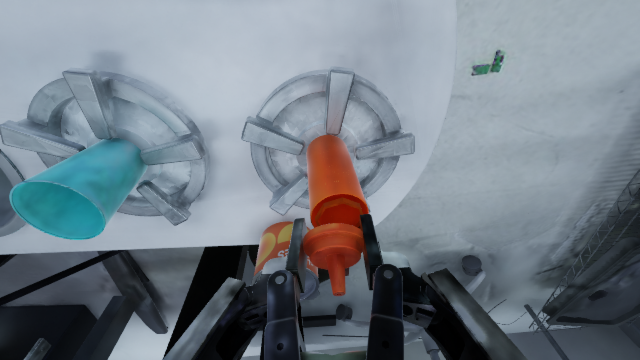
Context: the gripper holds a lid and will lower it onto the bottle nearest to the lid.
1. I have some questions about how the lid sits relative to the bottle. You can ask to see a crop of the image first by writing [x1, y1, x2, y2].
[270, 180, 410, 320]
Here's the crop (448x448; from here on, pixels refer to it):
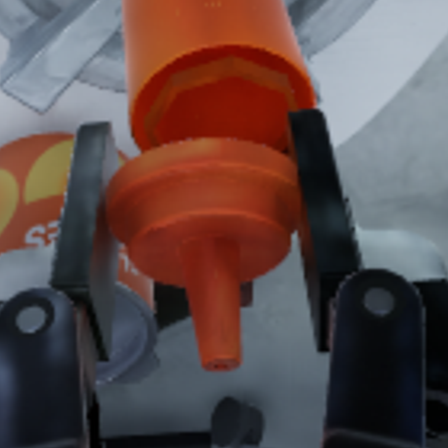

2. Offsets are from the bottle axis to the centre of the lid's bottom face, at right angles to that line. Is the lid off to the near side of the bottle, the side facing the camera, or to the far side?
far

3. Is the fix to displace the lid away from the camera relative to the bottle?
No

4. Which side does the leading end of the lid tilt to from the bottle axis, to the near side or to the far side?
Near side

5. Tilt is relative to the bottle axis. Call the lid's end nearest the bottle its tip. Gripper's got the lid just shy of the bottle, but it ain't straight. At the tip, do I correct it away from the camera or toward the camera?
Away

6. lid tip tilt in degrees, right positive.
4

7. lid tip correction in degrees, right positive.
-4
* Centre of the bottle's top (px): (225, 131)
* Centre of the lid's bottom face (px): (204, 190)
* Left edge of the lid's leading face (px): (107, 198)
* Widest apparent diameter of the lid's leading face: 197 px
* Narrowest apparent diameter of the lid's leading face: 98 px
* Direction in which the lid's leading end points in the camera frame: [-0.02, -0.74, 0.67]
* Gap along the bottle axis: 8.7 mm
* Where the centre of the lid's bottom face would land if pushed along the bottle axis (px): (199, 155)
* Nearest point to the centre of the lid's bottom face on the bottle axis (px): (231, 166)
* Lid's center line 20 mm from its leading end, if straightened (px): (217, 285)
